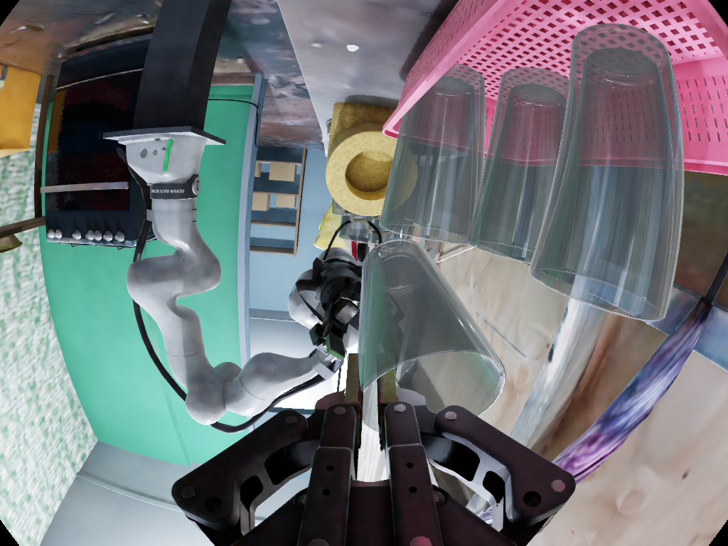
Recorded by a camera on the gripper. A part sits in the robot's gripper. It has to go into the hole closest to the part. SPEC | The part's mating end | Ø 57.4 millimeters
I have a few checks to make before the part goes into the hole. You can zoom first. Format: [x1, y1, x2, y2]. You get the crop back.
[120, 106, 560, 546]
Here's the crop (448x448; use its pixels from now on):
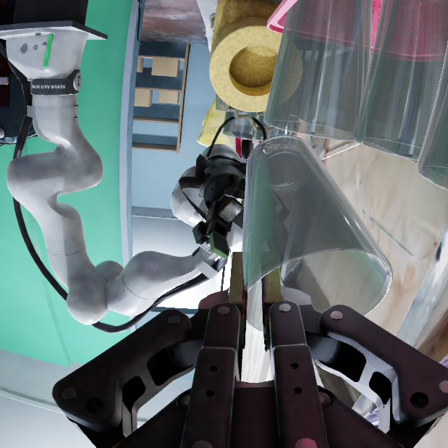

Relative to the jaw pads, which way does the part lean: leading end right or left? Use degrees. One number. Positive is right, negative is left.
-4

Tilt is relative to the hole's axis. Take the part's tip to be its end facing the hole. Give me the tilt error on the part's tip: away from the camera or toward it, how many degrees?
Away from the camera, 7°

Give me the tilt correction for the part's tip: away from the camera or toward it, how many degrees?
Toward the camera, 7°

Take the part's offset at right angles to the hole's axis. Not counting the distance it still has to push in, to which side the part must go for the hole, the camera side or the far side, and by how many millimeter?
To the camera side, 29.9 mm.

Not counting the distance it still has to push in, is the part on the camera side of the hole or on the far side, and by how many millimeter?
On the far side, 29.9 mm.

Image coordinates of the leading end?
(281, 165)

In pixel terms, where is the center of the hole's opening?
(256, 71)

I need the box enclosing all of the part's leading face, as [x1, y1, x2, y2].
[246, 133, 315, 193]

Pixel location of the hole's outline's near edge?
(248, 45)

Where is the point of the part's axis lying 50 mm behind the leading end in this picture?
(293, 207)

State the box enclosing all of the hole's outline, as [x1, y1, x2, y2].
[228, 44, 284, 96]

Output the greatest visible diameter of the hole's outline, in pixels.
56 px

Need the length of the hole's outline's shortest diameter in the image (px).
51 px

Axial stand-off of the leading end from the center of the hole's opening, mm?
Unclear from this far: roughly 101 to 135 mm. A closer look would settle it.
